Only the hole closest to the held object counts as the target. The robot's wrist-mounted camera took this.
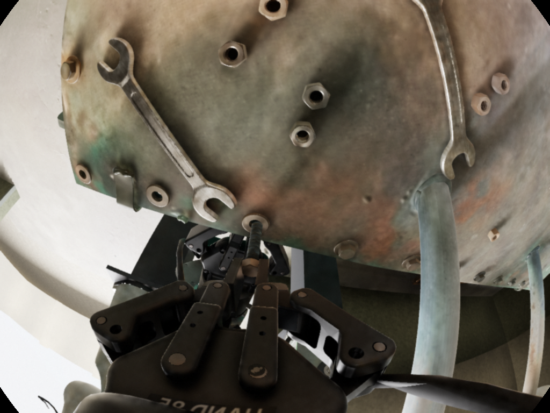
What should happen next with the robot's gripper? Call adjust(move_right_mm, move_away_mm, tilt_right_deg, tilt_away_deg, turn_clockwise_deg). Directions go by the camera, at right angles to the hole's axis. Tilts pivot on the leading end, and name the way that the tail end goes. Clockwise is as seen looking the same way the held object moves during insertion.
adjust(-1.6, 2.8, -1, -1, 0)
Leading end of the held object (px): (257, 224)
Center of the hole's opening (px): (255, 224)
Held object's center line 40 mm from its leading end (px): (251, 264)
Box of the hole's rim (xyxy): [248, 219, 262, 229]
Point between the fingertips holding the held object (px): (251, 270)
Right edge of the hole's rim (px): (262, 225)
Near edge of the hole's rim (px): (256, 219)
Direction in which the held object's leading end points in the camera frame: [0.05, -0.64, 0.77]
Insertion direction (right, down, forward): [0.06, -0.63, 0.78]
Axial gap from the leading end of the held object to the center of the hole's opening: 2.8 mm
